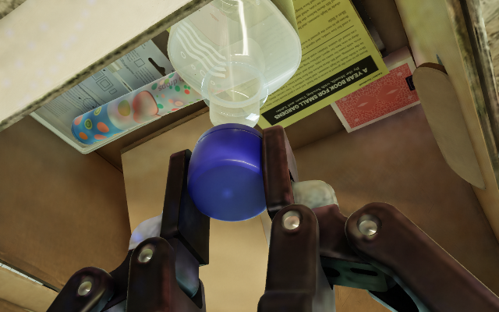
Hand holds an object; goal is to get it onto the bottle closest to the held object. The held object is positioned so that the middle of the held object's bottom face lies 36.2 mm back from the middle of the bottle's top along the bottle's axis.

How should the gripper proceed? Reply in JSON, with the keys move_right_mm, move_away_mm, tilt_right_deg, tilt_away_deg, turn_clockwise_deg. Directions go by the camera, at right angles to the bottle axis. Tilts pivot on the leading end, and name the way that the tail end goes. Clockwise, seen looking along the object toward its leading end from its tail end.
{"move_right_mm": 0.4, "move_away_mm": 13.7, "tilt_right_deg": 1, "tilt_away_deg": 8, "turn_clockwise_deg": 0}

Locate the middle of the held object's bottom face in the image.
(233, 153)

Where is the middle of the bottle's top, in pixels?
(234, 116)

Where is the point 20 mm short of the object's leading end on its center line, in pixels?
(231, 191)

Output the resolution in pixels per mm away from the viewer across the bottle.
1.6

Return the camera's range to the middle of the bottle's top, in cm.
18.4 cm

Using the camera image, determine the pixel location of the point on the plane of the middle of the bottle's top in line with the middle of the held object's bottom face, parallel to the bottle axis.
(234, 92)
